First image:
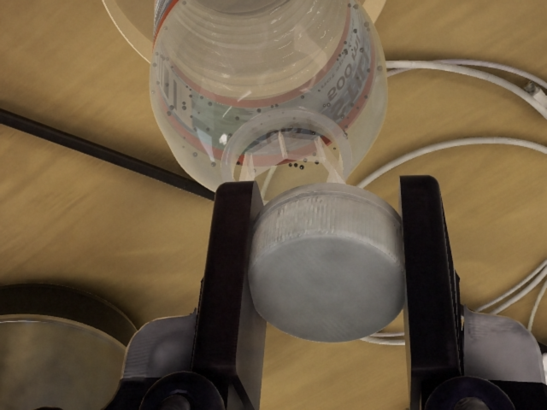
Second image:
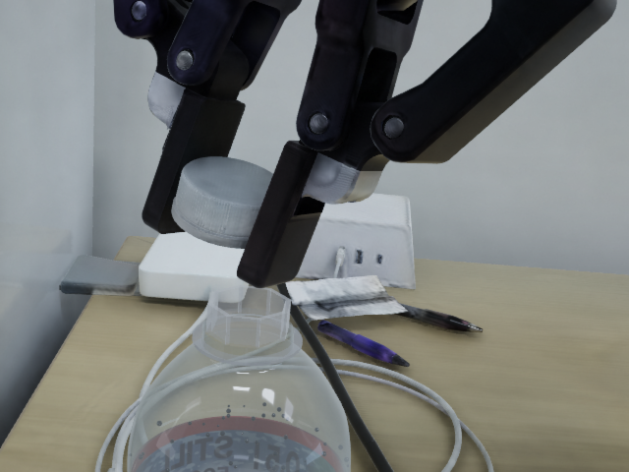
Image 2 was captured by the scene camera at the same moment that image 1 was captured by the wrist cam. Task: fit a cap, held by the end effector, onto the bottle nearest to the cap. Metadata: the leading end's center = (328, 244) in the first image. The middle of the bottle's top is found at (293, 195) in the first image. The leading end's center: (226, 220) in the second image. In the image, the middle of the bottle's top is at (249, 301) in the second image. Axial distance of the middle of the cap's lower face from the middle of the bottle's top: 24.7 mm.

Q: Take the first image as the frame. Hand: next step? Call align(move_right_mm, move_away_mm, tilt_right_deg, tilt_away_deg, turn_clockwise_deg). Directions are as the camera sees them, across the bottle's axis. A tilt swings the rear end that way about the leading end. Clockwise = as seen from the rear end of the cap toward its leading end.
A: align(-4.5, 7.5, 12, 3, 0)
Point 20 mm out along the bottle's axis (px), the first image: (307, 259)
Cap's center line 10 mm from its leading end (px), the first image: (326, 284)
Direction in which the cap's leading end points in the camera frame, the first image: [0.10, -0.63, 0.77]
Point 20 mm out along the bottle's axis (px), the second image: (254, 233)
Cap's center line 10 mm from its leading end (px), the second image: (233, 186)
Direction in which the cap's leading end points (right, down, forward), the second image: [-0.24, 0.86, 0.45]
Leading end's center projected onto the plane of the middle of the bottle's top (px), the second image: (221, 307)
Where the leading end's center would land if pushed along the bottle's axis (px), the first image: (307, 164)
